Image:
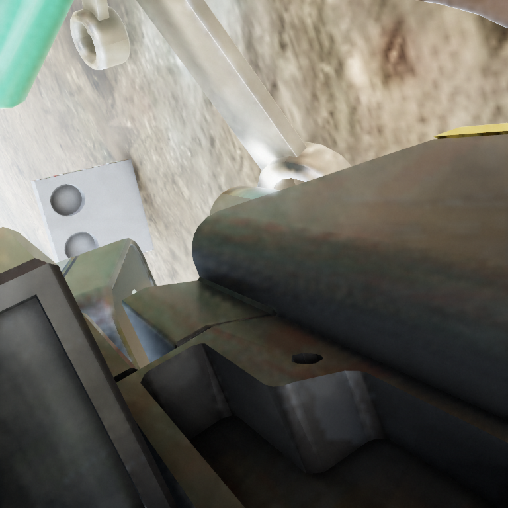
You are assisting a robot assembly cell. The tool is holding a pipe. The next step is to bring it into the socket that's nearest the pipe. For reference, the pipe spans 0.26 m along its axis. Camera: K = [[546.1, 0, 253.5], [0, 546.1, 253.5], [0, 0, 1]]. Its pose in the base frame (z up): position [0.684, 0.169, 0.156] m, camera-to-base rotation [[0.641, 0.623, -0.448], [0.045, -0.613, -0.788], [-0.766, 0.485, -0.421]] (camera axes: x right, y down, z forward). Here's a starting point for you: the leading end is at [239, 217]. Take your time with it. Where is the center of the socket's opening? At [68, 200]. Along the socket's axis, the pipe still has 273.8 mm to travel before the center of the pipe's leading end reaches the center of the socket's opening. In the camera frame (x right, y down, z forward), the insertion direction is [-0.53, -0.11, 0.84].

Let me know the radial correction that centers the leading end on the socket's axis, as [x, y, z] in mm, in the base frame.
[-0.2, 0.2, 0.3]
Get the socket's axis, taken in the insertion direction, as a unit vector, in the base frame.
[-0.78, -0.62, 0.00]
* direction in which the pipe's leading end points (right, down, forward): [-0.46, -0.17, 0.87]
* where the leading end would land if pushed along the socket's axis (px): [68, 200]
